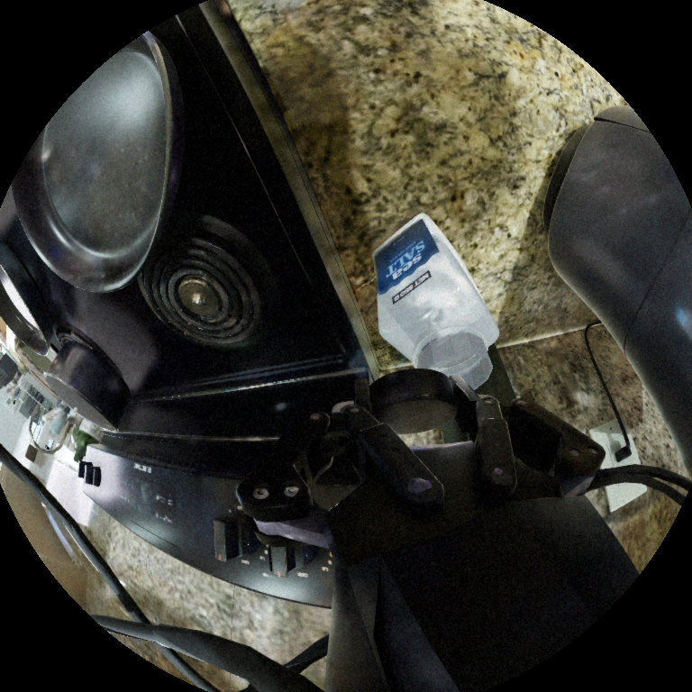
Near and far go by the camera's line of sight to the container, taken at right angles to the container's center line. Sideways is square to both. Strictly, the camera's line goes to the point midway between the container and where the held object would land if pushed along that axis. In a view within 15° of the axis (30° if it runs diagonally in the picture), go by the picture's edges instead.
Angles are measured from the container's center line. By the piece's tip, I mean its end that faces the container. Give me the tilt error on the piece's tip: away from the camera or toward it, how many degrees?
Toward the camera, 4°

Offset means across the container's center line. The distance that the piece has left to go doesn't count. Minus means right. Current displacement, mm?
32 mm
